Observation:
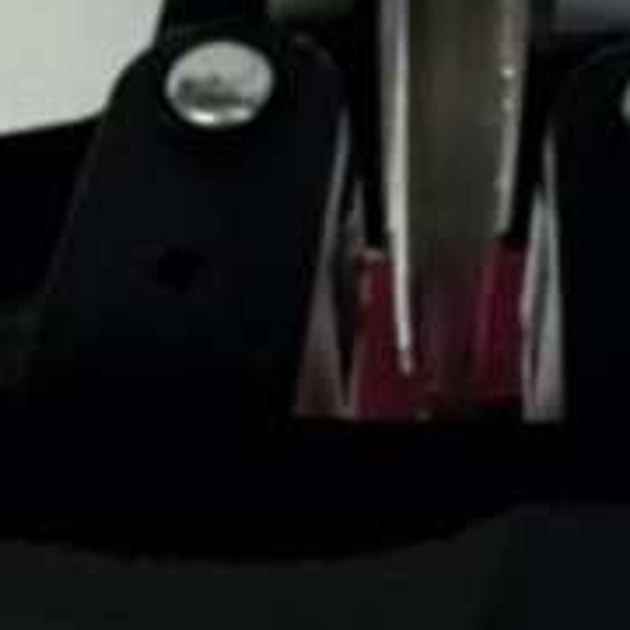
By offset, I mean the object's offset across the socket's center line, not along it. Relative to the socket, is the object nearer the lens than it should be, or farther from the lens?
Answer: Farther

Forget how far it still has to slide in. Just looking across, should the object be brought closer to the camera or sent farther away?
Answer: closer

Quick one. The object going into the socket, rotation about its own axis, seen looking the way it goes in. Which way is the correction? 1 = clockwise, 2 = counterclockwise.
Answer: 1

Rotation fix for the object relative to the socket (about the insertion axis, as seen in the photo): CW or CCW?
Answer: CW

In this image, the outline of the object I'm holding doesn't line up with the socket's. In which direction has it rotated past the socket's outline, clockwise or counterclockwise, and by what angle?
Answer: Counterclockwise, 26°.

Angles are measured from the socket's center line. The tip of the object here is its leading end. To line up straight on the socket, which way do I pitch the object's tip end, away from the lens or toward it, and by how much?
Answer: Away from the lens, 3°

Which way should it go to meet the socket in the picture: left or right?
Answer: Right

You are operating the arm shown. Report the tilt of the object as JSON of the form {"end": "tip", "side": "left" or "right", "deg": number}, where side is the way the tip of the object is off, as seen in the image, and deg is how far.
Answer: {"end": "tip", "side": "left", "deg": 9}

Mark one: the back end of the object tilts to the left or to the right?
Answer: right
